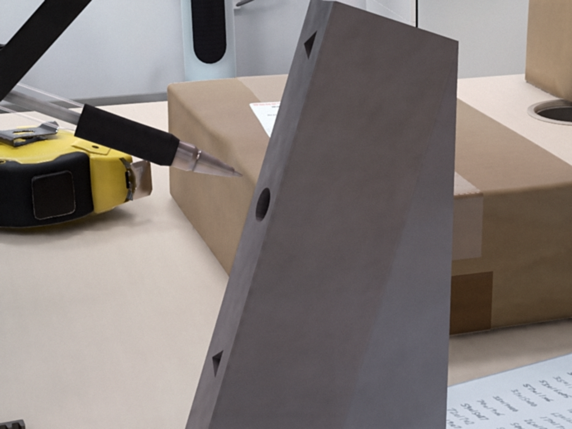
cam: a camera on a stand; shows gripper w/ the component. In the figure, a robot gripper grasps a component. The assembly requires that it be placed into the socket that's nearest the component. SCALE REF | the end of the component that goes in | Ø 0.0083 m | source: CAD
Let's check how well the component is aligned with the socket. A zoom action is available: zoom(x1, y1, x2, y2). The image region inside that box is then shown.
zoom(160, 80, 330, 250)
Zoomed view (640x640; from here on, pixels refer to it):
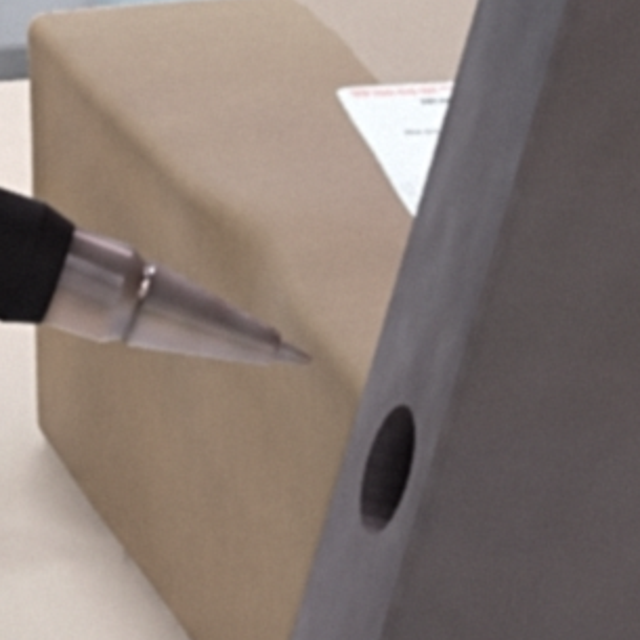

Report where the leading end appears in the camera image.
(310, 361)

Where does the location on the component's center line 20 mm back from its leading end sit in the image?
(82, 281)

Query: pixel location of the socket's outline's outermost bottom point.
(370, 535)

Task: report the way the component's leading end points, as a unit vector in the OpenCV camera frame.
[0.94, 0.32, 0.15]

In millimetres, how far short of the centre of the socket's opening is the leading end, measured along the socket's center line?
10 mm

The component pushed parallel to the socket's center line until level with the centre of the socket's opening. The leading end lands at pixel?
(420, 390)

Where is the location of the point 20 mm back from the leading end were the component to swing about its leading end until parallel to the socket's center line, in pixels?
(85, 300)

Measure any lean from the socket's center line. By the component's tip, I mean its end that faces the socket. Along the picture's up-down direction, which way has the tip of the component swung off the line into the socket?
Downward

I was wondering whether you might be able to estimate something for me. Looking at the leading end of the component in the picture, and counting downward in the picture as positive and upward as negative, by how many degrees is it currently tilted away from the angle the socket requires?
+4°

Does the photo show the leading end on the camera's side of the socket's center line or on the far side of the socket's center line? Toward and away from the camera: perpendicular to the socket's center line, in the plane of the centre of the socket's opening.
camera's side

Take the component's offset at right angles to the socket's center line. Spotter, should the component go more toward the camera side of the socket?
No

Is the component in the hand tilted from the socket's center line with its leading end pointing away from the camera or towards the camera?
towards

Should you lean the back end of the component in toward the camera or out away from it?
toward
